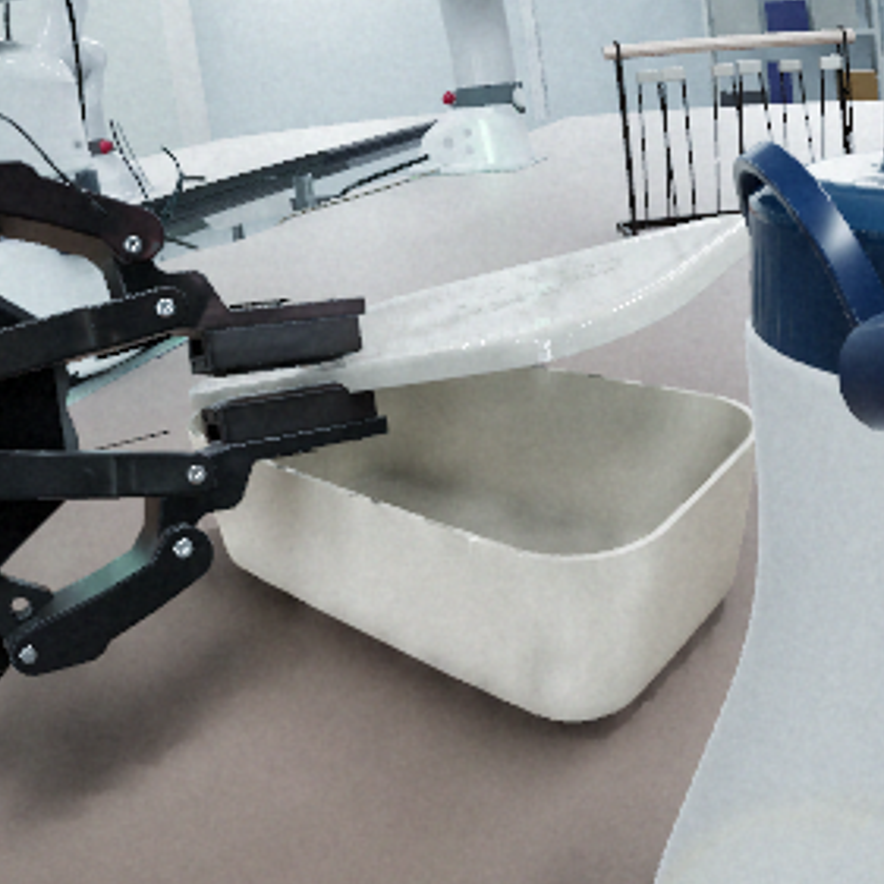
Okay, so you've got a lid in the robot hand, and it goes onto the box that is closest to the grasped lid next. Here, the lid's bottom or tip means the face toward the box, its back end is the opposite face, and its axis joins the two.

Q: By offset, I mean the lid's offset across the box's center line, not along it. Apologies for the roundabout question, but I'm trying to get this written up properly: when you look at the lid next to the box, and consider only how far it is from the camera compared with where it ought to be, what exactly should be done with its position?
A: Move it closer to the camera
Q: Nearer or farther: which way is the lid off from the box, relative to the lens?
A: Farther
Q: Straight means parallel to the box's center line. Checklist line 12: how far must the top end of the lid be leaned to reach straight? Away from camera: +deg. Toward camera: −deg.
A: -8°
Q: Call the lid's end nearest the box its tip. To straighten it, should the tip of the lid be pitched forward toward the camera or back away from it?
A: The tip should be pitched back away from the camera.
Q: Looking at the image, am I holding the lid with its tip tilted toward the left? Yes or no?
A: No
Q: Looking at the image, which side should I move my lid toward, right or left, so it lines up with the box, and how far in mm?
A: Left, 4.6 mm
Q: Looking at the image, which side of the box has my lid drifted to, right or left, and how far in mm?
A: Right, 4.6 mm
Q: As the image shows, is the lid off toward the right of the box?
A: Yes
